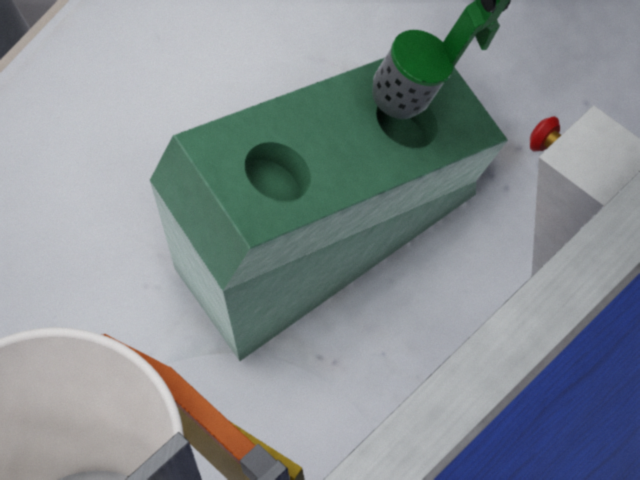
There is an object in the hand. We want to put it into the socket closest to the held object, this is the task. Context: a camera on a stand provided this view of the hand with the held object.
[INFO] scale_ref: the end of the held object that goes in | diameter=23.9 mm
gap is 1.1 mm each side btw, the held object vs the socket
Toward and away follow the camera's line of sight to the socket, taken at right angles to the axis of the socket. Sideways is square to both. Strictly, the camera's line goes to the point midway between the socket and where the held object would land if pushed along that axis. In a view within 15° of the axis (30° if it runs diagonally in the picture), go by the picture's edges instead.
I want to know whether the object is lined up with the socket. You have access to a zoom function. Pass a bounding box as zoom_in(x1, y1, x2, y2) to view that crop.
zoom_in(260, 0, 520, 260)
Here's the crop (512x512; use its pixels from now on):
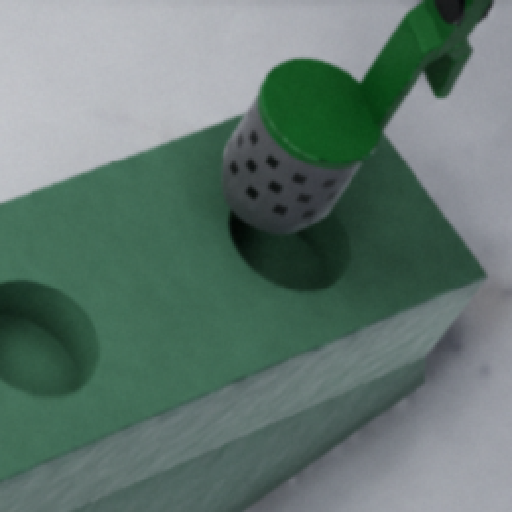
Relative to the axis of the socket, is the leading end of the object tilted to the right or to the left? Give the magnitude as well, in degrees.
1° right
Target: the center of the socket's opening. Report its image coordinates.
(289, 236)
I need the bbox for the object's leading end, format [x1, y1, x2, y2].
[218, 150, 317, 237]
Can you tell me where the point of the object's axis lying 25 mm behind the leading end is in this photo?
(317, 117)
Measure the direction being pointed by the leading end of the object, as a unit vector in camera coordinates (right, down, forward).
[-0.34, 0.52, 0.78]
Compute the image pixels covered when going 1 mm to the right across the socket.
5.0
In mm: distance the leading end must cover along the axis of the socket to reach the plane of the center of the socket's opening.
10.7 mm
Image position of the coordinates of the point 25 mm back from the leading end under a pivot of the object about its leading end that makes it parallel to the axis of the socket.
(318, 118)
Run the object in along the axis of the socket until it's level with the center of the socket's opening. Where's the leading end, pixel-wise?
(247, 224)
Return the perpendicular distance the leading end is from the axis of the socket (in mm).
9.2
